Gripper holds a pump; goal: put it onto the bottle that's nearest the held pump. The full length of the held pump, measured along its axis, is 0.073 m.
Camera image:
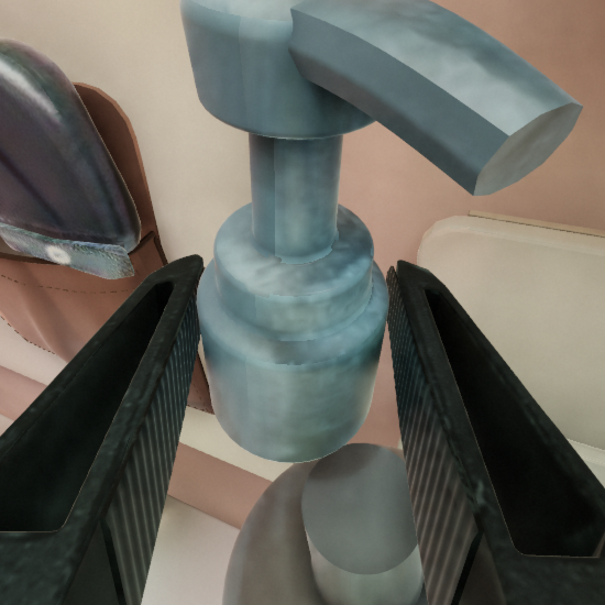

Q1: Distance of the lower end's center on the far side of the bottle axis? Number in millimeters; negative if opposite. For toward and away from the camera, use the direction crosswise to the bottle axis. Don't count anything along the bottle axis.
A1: 11
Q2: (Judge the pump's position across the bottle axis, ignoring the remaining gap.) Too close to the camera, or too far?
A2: Too far.
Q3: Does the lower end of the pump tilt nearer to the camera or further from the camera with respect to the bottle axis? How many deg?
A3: 3° further
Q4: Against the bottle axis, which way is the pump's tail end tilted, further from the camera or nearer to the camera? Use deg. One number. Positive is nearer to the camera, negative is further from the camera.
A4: 3
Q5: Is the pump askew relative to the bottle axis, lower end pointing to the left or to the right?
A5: left
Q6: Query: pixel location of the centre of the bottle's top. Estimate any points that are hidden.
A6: (362, 502)
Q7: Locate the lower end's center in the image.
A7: (291, 383)
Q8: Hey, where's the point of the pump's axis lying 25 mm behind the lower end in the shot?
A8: (293, 289)
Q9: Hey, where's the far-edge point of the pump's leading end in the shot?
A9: (286, 320)
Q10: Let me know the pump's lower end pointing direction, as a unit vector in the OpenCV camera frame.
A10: [-0.02, 0.80, 0.59]
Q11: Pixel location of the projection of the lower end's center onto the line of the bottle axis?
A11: (357, 434)
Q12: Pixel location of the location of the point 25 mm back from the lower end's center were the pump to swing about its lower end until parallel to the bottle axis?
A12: (273, 285)
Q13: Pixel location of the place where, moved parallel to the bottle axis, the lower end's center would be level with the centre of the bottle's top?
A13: (304, 452)
